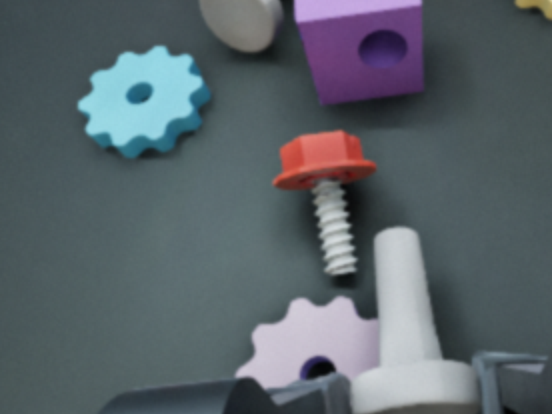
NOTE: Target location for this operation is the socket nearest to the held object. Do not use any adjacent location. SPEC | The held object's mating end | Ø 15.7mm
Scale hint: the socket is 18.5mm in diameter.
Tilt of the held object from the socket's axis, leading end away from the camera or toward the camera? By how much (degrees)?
7° away

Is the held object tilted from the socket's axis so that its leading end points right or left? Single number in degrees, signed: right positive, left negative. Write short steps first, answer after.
Leading end at (396, 239)
50 mm back along its center line: (414, 399)
If it were straight, that would be at (416, 403)
The difference has a component of 0.5 px left
At about 3.71 px/mm, that's 0.5 / 3.71 = 0.1 mm
Its tail end leans asin(0.1 / 50) = 0° that way
Answer: 0

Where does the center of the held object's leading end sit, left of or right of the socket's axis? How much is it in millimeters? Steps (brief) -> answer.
Leading end at (396, 239), socket at (382, 49)
Gap along the axis ≈ 76.1 mm
Pushed straight in, it lands at (374, 59)
Its miss has a component of 9.8 px left
Scale that way ≈ 2.65 px/mm
Offset = 9.8 / 2.65 = 3.7 mm
Answer: 3.7 mm left

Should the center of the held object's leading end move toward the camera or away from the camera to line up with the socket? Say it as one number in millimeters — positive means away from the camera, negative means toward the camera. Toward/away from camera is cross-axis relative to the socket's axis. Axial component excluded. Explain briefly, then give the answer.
Leading end at (396, 239), socket at (382, 49)
Gap along the axis ≈ 76.1 mm
Pushed straight in, it lands at (374, 59)
Its miss has a component of 8.4 px away from the camera
Scale that way ≈ 2.02 px/mm
Offset = 8.4 / 2.02 = 4.2 mm
Answer: -4.2

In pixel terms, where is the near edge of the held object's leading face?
(394, 226)

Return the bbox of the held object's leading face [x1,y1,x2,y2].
[373, 226, 418, 250]

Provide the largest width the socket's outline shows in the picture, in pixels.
50

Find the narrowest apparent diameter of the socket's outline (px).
38

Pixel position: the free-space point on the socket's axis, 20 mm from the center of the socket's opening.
(388, 91)

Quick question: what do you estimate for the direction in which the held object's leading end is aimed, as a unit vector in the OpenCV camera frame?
[-0.09, -0.85, 0.52]

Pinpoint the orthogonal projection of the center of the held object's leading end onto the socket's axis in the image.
(407, 232)
